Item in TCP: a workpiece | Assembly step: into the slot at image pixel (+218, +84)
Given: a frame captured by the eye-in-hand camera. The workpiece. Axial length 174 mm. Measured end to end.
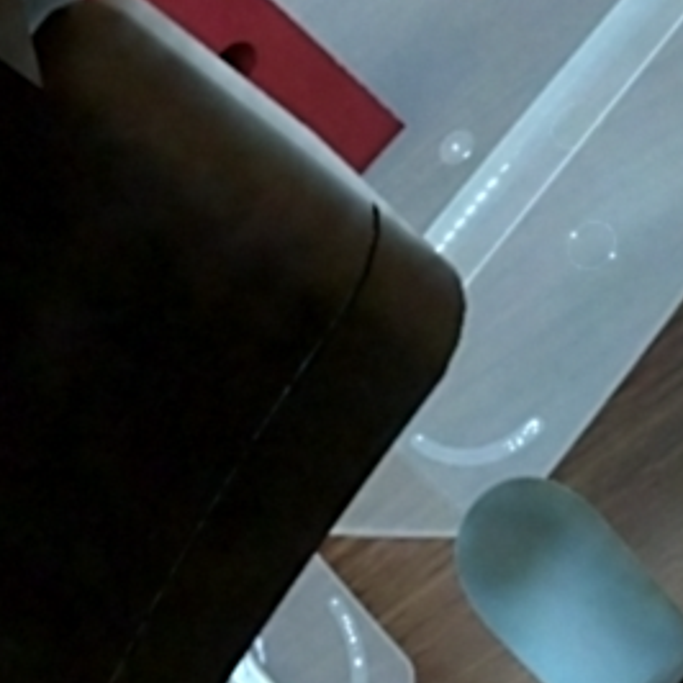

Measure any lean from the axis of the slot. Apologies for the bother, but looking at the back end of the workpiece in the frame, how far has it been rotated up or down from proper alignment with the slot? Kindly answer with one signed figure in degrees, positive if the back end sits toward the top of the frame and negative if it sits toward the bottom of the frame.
-6°
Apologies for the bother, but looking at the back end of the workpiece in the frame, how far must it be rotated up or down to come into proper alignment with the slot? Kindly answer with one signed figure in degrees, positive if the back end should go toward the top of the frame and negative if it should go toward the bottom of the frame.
+6°
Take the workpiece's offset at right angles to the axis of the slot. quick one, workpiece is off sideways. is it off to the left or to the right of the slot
to the left
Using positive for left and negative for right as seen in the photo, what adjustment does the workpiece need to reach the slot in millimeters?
-14 mm
